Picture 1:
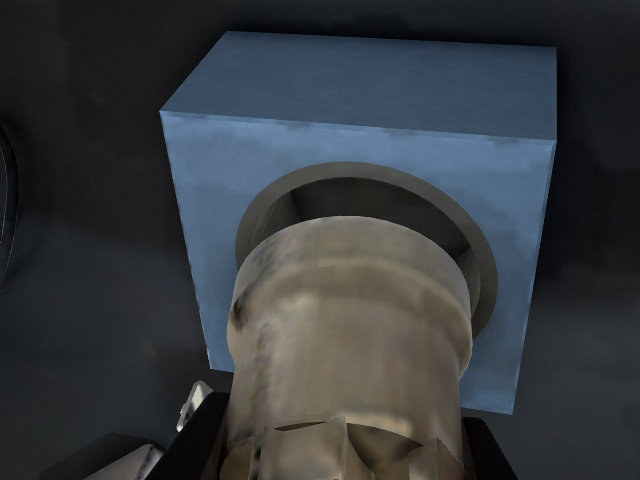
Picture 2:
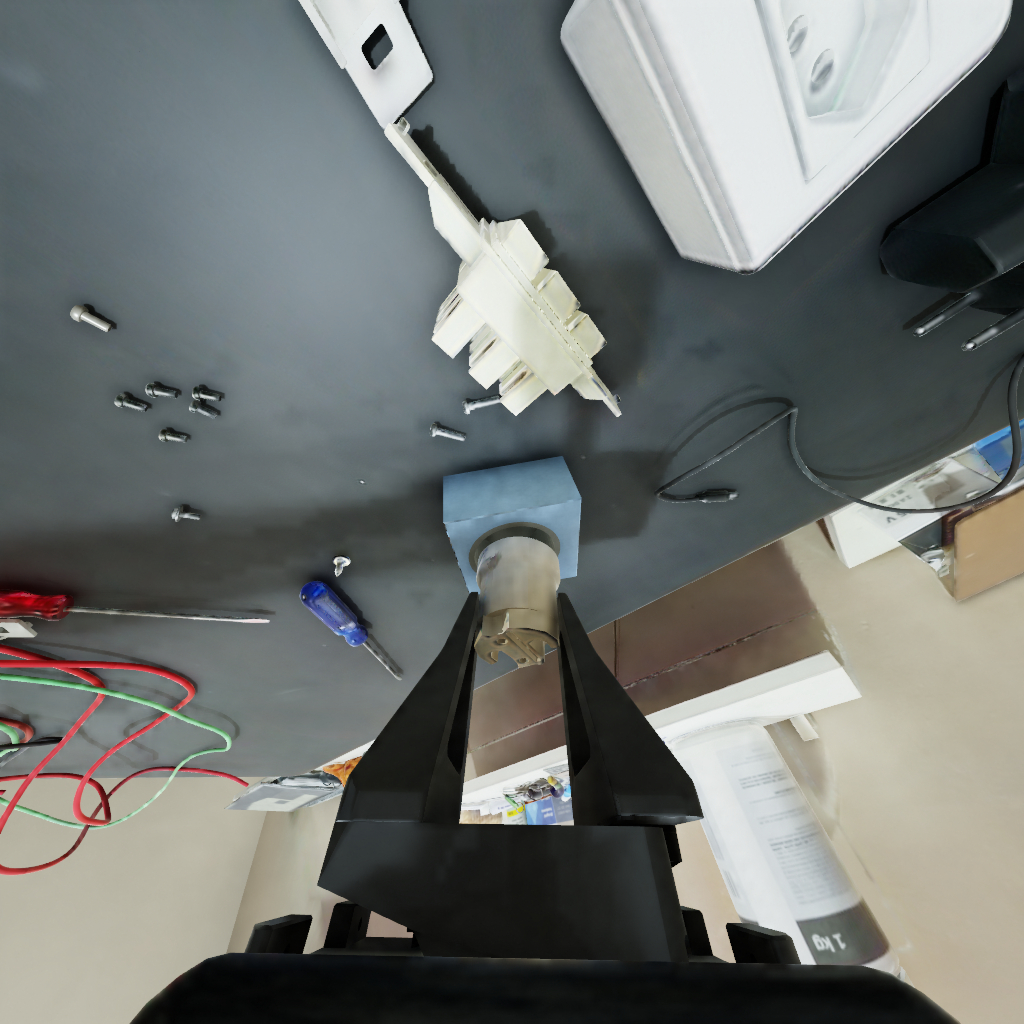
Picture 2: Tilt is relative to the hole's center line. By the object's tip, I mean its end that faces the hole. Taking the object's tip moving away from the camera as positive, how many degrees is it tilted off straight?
5°
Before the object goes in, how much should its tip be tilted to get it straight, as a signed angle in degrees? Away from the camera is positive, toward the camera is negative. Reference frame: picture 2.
-5°
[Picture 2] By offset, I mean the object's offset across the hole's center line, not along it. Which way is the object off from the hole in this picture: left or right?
right
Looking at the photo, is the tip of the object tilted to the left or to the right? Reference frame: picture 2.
To the right.
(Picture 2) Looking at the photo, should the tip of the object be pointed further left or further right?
It should be pointed further left.
